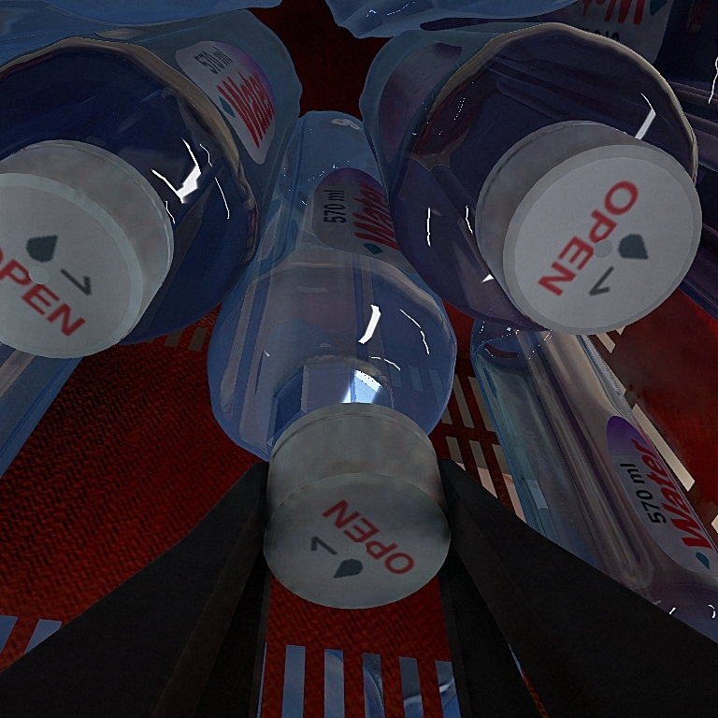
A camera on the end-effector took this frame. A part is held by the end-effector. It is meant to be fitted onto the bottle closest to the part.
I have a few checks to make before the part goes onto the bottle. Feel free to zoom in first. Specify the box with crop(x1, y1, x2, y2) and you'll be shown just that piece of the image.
crop(210, 310, 510, 610)
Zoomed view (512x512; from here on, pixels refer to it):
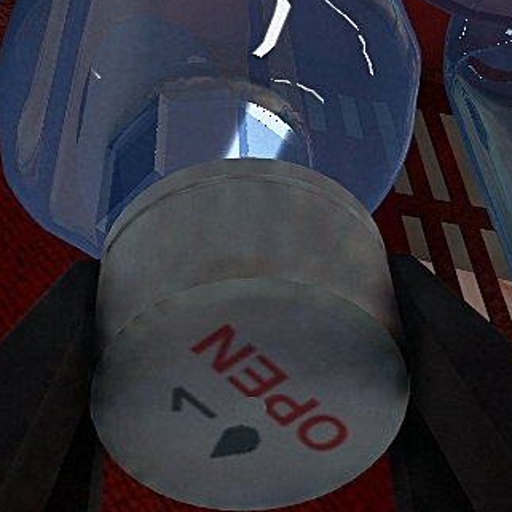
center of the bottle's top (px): (209, 255)
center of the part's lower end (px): (243, 275)
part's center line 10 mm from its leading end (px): (246, 338)
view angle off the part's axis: 39°
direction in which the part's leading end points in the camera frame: [-0.05, -0.48, 0.87]
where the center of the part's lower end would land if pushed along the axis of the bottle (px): (242, 255)
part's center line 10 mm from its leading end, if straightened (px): (246, 341)

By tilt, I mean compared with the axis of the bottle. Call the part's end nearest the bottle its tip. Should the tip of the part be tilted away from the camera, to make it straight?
No

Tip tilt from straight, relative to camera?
2° away from the camera.

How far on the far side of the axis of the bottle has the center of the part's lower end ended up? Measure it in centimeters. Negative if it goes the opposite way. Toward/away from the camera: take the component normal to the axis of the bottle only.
0.03

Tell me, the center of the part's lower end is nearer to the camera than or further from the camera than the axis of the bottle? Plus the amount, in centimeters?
further, 0.03 cm
